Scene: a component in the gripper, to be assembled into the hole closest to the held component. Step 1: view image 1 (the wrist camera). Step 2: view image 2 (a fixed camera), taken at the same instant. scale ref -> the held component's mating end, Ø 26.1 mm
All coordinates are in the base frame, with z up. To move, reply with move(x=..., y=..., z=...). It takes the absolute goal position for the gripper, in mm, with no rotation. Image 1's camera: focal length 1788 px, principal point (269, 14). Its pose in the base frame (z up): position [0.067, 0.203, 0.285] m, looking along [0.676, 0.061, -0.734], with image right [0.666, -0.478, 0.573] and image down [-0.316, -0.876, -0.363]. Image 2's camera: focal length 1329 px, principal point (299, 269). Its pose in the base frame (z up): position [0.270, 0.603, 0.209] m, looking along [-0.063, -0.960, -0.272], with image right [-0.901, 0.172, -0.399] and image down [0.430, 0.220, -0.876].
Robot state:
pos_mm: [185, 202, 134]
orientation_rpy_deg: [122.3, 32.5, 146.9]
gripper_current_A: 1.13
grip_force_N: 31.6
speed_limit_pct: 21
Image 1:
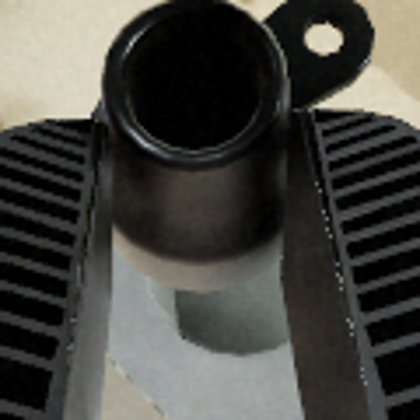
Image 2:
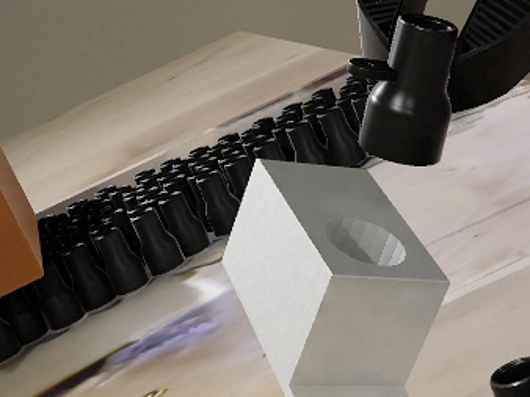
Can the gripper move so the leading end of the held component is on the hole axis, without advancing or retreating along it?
move(x=185, y=202, z=133)
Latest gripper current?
1.13 A
